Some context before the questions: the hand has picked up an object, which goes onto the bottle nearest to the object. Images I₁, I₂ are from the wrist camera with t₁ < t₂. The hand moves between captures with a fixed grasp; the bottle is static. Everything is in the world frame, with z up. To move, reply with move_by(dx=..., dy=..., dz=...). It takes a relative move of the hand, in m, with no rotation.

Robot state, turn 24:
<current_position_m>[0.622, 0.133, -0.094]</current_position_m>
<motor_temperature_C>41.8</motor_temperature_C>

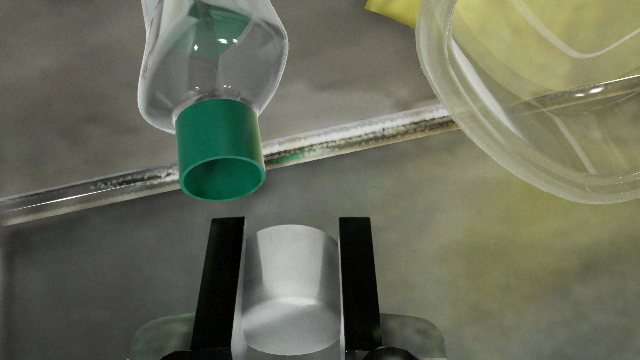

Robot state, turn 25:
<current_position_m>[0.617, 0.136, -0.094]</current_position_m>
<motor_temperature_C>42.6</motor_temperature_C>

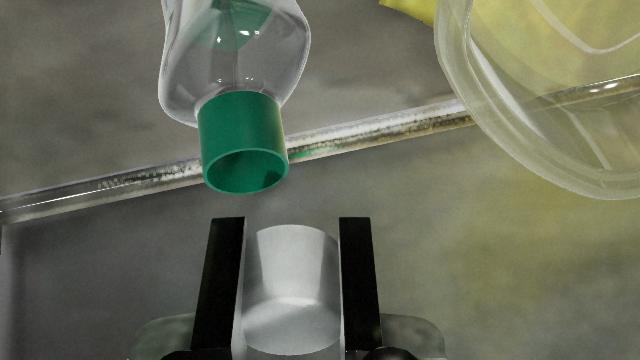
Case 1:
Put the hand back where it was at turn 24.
move_by(dx=0.005, dy=-0.003, dz=0.000)
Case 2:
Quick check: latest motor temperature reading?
42.6 C
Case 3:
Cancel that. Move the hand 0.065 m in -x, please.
move_by(dx=-0.065, dy=0.000, dz=0.000)
